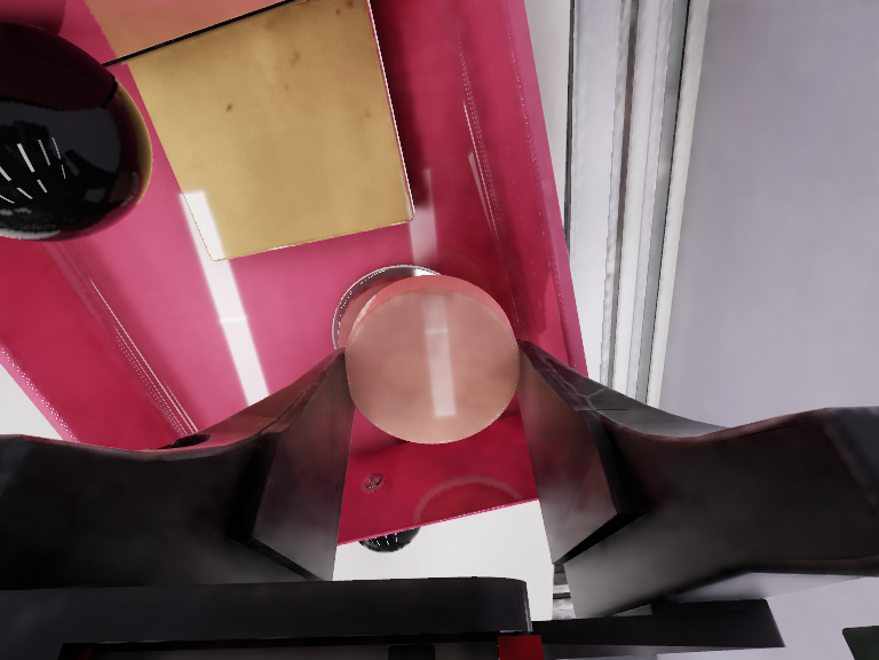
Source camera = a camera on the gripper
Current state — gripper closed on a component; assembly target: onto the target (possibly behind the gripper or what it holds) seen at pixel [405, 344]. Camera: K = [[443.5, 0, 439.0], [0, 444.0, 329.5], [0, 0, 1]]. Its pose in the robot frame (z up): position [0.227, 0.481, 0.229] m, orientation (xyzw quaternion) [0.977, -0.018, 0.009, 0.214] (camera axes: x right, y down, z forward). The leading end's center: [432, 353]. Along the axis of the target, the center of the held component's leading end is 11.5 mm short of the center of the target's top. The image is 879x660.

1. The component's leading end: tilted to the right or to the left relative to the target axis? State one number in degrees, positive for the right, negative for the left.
+1

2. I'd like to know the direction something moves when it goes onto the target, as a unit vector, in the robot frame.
[0.00, 0.00, -1.00]

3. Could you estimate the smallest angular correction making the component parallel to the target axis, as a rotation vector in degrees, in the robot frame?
[1, 0, 0]

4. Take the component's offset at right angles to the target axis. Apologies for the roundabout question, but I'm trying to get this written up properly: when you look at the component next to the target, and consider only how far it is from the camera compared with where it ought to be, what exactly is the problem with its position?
It's too close to the camera

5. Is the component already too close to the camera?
Yes

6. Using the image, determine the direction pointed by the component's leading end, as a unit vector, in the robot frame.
[0.01, -0.02, -1.00]

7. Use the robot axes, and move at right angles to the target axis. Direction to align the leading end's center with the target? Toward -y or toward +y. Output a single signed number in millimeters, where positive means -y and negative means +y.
+2
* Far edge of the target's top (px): [403, 400]
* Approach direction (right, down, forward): [-0.02, -0.42, 0.91]
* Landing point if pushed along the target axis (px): [432, 339]
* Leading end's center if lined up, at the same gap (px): [403, 359]
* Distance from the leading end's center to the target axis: 10 mm
